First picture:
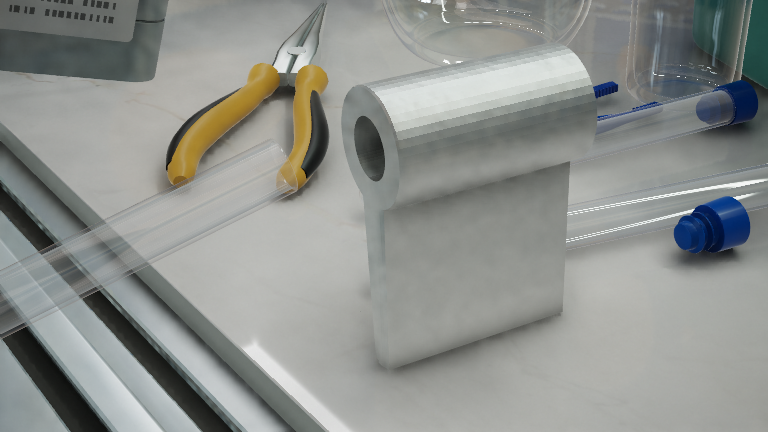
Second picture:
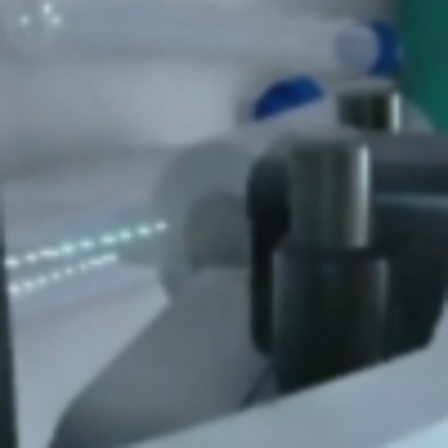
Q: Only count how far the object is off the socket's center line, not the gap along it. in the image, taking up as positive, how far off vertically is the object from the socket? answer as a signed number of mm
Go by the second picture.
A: +5.3 mm
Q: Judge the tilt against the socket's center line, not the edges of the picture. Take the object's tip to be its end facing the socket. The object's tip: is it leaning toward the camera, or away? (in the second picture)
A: toward
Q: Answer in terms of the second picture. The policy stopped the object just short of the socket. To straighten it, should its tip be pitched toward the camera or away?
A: Its tip should be pitched away from the camera.
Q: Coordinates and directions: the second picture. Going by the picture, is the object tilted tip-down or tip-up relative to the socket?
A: tip-down
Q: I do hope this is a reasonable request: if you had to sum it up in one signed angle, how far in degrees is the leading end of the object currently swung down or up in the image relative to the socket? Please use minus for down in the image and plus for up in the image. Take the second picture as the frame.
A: -4°
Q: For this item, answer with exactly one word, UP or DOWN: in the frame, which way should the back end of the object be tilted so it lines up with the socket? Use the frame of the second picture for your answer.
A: DOWN
